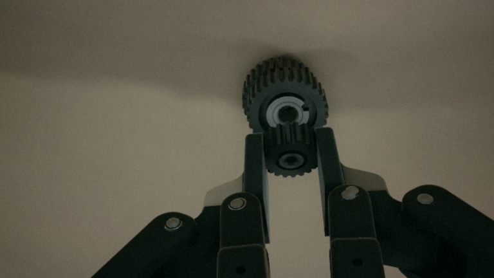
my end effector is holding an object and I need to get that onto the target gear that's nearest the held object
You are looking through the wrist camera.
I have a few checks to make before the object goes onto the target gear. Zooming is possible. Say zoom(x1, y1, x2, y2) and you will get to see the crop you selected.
zoom(180, 20, 340, 180)
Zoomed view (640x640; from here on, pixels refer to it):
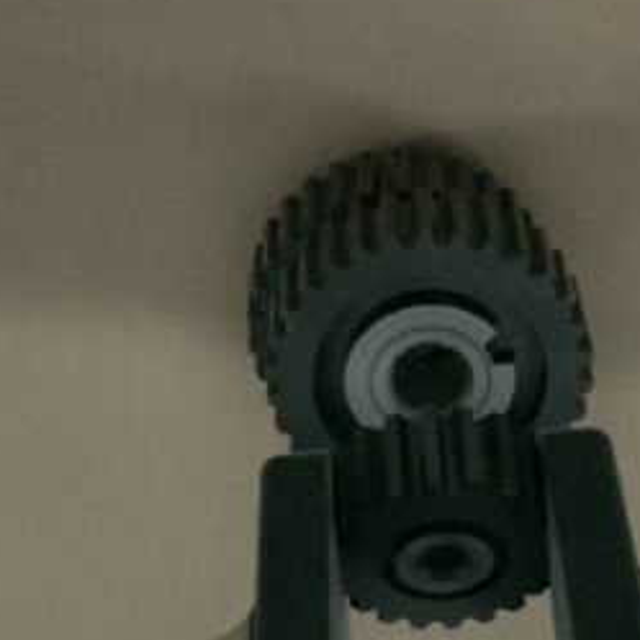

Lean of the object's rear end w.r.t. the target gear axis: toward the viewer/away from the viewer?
Away

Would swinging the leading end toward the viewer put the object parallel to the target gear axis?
No

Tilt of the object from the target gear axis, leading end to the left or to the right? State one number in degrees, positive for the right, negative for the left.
0

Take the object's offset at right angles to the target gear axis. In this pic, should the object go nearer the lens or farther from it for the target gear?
Nearer

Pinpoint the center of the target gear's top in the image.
[429, 380]

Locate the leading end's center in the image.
[437, 481]

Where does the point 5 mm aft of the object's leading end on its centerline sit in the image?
[441, 522]

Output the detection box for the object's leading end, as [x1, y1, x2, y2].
[319, 403, 556, 552]

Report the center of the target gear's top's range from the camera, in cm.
20.4 cm

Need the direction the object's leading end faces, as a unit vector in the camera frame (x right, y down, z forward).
[-0.02, -0.77, 0.64]

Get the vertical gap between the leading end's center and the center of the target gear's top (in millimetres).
13.4

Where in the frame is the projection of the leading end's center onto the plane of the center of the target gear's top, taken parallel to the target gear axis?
[431, 409]
